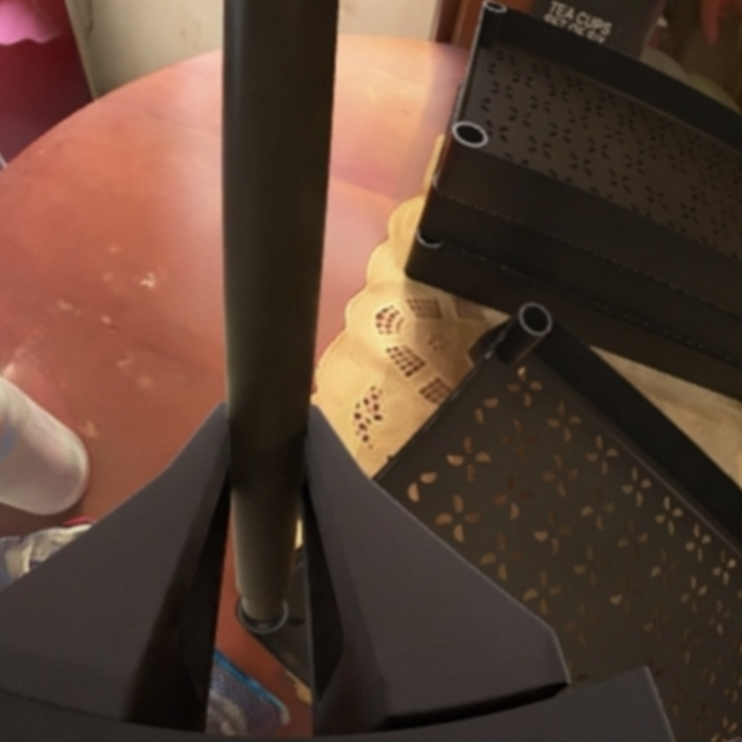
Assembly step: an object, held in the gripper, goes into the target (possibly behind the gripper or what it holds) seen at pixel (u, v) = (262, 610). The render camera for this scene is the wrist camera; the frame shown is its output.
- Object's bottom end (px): (263, 604)
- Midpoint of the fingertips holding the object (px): (268, 422)
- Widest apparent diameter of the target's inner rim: 41 px
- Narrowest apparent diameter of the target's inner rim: 37 px
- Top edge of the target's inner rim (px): (262, 591)
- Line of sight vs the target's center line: 5°
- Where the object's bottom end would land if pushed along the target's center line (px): (263, 603)
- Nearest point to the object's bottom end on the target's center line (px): (262, 611)
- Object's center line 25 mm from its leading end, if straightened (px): (263, 610)
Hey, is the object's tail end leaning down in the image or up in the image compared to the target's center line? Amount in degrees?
29° up
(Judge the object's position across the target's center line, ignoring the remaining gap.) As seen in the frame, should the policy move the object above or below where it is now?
Below
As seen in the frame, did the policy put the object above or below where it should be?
Above
